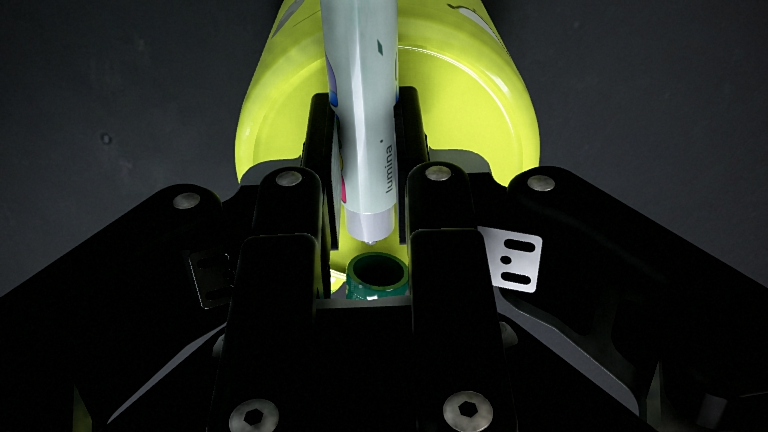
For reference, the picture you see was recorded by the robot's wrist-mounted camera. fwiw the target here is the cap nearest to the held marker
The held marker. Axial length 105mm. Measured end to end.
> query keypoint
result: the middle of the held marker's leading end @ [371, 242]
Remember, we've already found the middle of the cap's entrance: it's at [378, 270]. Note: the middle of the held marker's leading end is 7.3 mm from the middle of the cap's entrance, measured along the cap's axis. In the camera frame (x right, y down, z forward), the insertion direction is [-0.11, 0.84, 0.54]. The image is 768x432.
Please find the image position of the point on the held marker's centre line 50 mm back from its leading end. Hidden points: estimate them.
[362, 94]

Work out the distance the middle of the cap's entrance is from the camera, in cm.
19.2 cm

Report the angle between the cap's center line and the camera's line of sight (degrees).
52.9°

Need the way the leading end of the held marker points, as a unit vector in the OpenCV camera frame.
[0.02, 0.72, 0.69]

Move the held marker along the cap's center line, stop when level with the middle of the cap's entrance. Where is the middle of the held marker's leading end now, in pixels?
[368, 263]

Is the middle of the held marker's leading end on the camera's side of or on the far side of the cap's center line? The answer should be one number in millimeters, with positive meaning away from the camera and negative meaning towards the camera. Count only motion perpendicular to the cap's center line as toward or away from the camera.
2.7

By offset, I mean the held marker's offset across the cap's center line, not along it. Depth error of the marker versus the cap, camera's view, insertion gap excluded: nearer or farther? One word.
farther

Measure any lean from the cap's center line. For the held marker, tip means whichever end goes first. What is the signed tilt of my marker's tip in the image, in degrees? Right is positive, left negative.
6.8°

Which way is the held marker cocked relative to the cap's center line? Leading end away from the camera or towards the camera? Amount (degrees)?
Away, 11.9°

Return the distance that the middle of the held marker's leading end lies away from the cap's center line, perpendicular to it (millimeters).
4.2 mm
